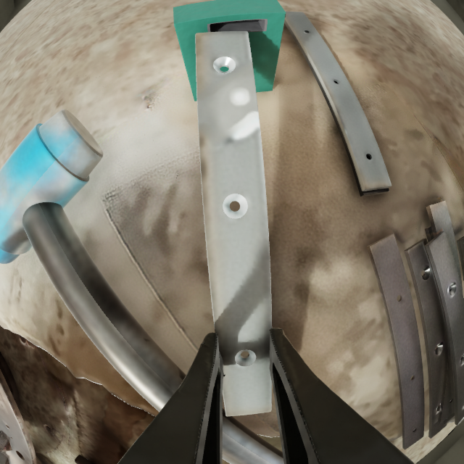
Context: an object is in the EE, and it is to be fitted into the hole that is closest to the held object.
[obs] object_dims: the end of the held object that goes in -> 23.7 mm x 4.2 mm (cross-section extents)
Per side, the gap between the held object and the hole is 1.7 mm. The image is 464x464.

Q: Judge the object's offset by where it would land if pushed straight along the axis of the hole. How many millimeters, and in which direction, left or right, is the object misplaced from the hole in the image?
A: 8.4 mm, left
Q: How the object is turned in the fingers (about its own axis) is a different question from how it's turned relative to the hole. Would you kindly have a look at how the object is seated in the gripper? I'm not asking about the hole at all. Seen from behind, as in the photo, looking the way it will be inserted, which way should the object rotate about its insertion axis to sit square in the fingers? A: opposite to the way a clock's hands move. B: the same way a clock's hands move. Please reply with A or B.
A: A
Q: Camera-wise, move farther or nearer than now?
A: Farther
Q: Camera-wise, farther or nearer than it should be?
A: Nearer
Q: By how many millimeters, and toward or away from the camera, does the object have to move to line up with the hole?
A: 4.8 mm away from the camera.
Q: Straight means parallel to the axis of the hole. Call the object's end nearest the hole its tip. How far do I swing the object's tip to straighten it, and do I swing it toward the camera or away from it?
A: 12°, away from the camera
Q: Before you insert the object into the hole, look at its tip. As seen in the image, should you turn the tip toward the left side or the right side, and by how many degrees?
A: The left side, 8 degrees
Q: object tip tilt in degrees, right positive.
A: 8
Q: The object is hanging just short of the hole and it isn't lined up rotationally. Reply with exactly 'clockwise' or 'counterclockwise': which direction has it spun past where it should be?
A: clockwise
